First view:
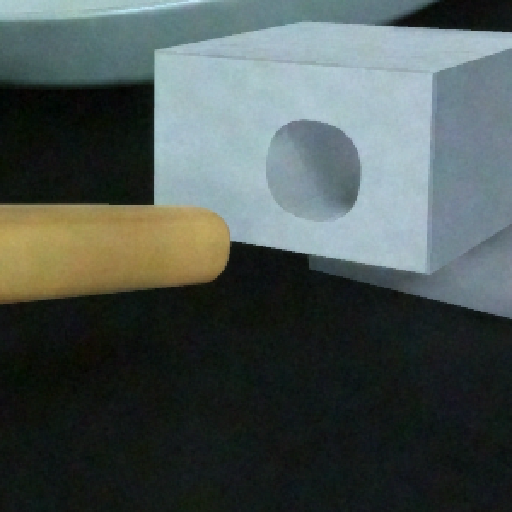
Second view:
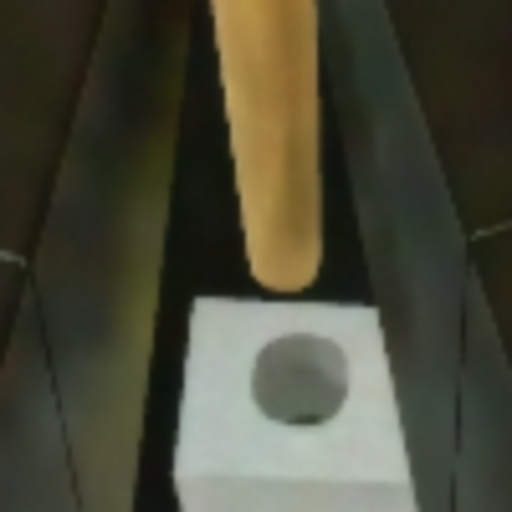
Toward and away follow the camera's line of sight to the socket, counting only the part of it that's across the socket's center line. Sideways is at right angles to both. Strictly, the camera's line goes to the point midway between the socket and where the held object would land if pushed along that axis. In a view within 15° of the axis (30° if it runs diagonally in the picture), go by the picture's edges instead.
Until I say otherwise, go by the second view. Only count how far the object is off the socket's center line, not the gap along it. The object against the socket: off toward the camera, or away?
away

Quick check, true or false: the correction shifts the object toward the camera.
True

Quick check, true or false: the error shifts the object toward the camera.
False

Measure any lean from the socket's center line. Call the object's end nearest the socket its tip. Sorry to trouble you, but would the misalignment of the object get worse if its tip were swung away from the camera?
Yes

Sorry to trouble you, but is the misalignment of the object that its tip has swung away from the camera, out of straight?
Yes

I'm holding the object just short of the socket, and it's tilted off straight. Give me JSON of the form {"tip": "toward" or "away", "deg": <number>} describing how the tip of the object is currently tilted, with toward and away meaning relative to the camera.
{"tip": "away", "deg": 11}
